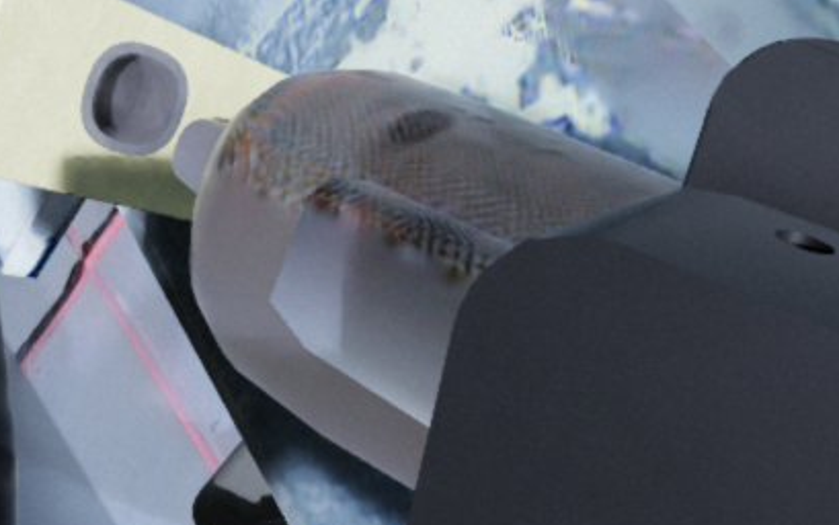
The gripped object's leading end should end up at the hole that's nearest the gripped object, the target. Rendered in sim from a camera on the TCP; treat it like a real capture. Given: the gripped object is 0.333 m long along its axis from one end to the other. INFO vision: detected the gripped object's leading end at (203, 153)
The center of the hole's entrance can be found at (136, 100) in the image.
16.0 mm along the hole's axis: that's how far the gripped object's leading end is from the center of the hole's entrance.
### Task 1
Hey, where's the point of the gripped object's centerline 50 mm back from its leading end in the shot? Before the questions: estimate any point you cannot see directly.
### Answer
(351, 229)
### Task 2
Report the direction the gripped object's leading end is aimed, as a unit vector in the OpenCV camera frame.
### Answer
[-0.77, -0.39, 0.51]
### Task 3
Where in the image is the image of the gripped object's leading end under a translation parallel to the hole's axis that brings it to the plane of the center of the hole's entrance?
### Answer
(164, 133)
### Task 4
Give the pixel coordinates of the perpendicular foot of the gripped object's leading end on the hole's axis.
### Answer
(176, 119)
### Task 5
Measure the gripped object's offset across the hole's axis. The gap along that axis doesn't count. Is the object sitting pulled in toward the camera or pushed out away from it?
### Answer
Pushed out away from the camera, 10.5 mm.
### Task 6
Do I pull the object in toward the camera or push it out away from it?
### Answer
Pull it in toward the camera, 10.5 mm.
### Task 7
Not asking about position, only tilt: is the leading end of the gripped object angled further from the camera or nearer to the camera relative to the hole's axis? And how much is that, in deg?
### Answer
nearer, 1°
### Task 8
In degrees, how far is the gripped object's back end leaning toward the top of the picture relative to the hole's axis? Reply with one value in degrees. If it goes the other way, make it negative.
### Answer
-1
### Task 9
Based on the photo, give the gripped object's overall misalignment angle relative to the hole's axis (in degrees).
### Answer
1°
